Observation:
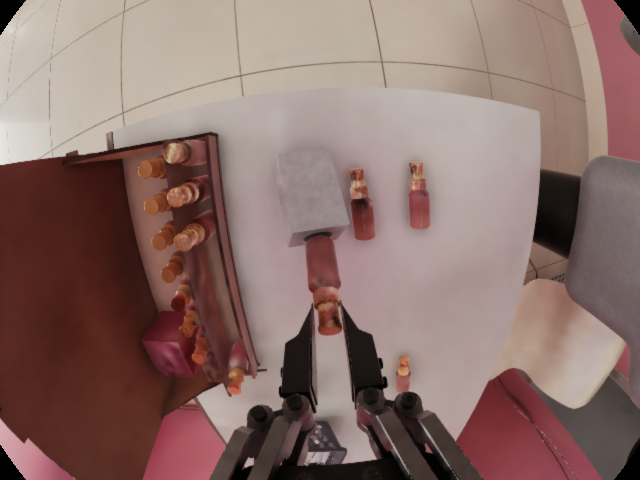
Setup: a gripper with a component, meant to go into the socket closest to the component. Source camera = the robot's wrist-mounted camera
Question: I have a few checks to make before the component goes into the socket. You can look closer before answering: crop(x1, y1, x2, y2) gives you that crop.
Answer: crop(280, 180, 450, 350)
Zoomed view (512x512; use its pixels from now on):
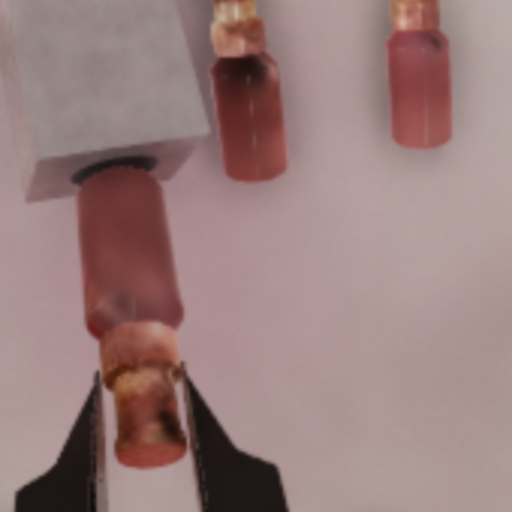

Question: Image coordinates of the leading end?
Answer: [119, 192]

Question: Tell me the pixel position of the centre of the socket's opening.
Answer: [114, 171]

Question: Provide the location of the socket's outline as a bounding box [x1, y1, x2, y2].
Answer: [69, 155, 158, 185]

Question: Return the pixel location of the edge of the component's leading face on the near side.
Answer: [114, 163]

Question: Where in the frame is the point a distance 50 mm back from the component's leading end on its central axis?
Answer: [146, 407]

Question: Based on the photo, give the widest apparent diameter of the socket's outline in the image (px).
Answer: 91 px

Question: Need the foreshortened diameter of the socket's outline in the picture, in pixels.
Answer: 24 px

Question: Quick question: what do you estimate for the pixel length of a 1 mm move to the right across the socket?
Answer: 4.5

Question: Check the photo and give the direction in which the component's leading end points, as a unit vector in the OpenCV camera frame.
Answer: [-0.10, -0.75, 0.65]

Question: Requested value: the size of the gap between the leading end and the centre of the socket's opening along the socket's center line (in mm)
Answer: 5.9 mm

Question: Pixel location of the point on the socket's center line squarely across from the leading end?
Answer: [120, 196]

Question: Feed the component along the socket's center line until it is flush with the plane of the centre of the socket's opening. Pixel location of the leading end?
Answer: [113, 166]

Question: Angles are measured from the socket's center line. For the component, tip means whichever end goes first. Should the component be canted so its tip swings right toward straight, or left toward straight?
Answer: Left

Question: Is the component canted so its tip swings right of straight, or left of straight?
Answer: Right

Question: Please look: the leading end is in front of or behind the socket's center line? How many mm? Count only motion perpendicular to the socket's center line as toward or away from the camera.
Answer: Unclear from this view: probably between 14.0 mm in front and 3.0 mm in front. I'd look again from closer, or from another side.

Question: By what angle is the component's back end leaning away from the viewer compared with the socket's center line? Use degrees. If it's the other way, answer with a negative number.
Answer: -27
